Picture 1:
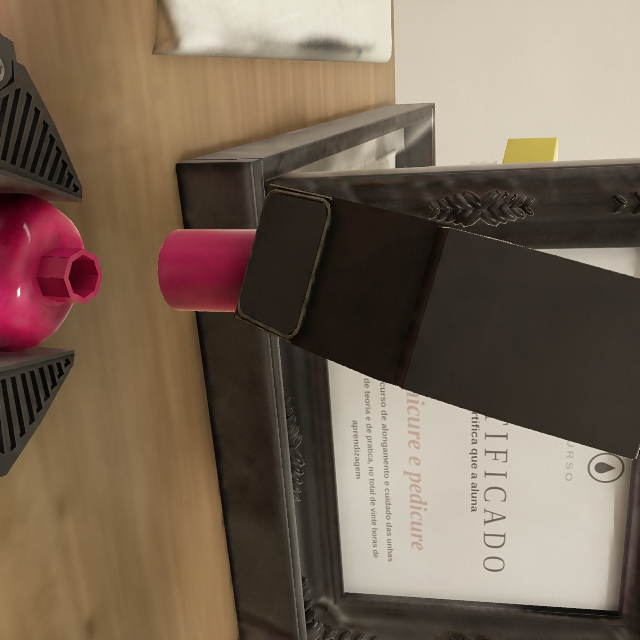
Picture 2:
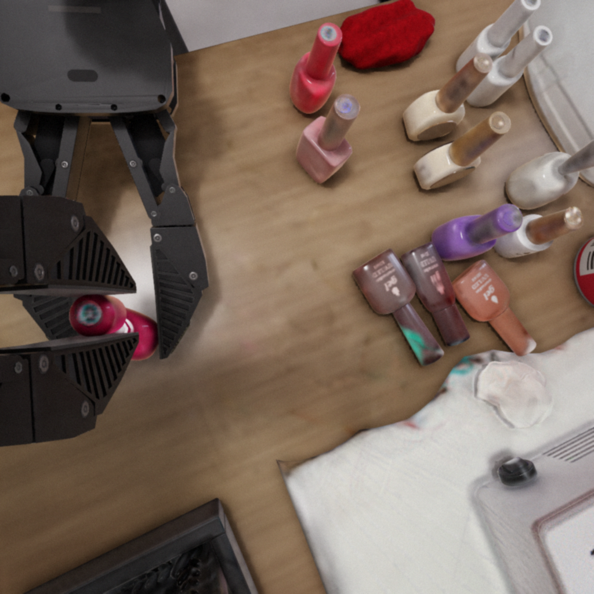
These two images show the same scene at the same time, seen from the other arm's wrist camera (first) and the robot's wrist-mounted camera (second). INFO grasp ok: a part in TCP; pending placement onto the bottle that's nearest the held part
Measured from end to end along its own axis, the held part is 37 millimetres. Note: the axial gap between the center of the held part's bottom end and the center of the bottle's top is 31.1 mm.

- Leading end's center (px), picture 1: (177, 270)
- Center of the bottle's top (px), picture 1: (83, 276)
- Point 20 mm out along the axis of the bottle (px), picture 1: (151, 280)
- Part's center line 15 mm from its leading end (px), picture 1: (239, 271)
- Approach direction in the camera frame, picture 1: [-0.92, -0.07, 0.38]
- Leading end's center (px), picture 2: (106, 314)
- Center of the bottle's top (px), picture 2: (114, 330)
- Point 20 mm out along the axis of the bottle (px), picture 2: (106, 329)
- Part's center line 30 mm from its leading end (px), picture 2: (93, 315)
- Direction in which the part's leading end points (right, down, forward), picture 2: [-0.21, 0.03, 0.98]
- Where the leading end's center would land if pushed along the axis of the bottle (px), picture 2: (119, 318)
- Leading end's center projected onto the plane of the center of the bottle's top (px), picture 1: (66, 264)
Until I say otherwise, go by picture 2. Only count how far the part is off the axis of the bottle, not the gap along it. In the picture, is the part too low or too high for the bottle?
It's too high in the picture.
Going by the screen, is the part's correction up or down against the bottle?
The correction is down on the screen.
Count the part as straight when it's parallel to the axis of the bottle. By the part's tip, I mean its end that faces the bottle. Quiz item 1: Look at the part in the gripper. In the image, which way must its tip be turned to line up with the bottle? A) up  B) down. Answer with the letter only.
B
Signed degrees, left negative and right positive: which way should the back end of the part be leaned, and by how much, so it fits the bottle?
-2°
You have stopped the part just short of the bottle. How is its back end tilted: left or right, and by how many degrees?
Right, 2°
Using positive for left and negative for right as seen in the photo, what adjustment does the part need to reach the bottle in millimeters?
+2 mm
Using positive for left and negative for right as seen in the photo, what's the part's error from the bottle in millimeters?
-2 mm
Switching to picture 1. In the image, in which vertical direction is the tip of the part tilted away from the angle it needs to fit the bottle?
Down
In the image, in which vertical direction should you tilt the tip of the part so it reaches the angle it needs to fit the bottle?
Up
